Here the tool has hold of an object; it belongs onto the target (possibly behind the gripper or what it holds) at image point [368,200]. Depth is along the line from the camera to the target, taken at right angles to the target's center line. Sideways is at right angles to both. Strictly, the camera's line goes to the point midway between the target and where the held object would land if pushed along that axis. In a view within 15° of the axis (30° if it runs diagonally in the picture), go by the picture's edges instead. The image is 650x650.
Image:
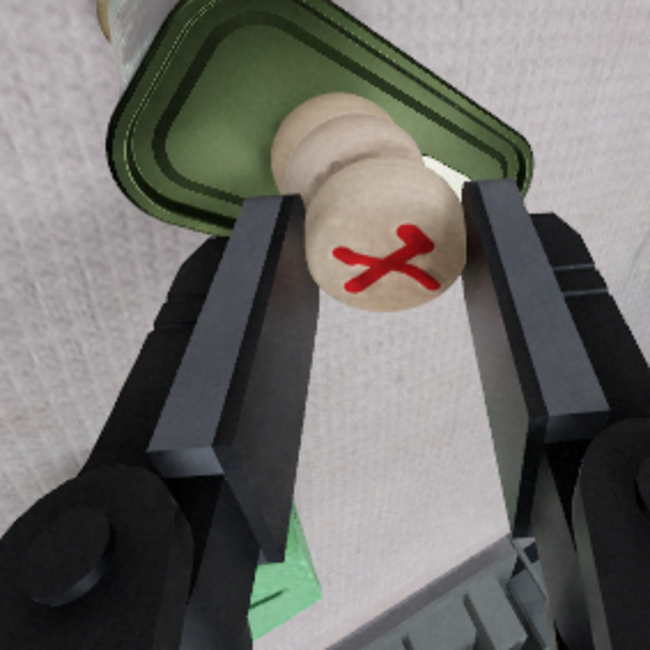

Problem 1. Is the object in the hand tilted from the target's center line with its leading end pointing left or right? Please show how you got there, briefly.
Leading end at (386, 216)
10 mm back along its center line: (387, 259)
If it were straight, that would be at (416, 254)
The difference has a component of 25.6 px left
At about 7.01 px/mm, that's 25.6 / 7.01 = 3.7 mm
Its back end leans asin(3.7 / 10) = 22° that way, so its leading end points right
Answer: Right

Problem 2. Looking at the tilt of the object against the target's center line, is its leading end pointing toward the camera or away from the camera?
Away

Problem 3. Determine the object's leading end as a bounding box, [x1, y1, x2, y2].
[310, 153, 460, 271]

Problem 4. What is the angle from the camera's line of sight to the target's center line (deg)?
42

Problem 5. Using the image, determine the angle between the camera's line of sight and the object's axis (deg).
38

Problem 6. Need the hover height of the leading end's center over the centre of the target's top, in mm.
5.6

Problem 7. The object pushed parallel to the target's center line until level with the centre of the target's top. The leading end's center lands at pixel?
(372, 198)
